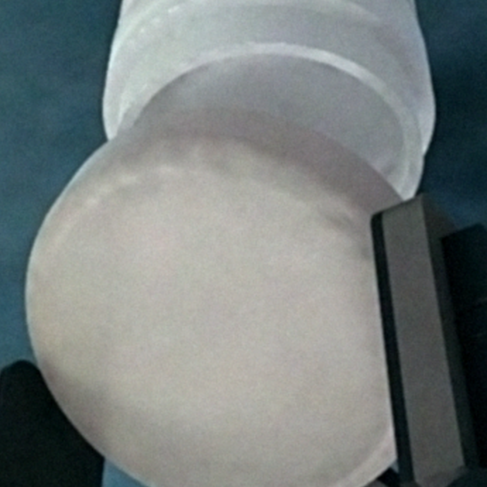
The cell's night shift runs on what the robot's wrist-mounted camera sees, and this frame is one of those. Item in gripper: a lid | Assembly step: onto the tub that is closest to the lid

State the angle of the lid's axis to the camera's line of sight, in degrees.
33°
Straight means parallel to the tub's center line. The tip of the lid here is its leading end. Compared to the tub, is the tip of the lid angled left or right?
Right.
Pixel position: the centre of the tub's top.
[267, 163]
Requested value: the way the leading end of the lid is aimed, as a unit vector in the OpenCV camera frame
[0.28, -0.27, 0.92]
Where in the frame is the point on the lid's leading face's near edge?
[254, 108]
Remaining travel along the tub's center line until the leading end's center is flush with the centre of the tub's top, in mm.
16 mm
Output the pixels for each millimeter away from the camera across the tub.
5.1
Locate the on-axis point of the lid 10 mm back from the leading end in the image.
[220, 333]
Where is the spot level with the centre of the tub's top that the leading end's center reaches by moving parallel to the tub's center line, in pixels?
[240, 209]
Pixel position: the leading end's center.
[238, 294]
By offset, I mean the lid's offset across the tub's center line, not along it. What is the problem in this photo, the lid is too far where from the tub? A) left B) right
A
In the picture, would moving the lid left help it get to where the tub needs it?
No
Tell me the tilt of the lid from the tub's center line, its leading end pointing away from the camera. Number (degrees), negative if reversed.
19
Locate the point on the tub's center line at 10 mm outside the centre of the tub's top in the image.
[267, 214]
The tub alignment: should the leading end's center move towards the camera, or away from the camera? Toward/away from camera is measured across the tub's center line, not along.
Towards
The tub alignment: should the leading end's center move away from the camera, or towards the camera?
Towards
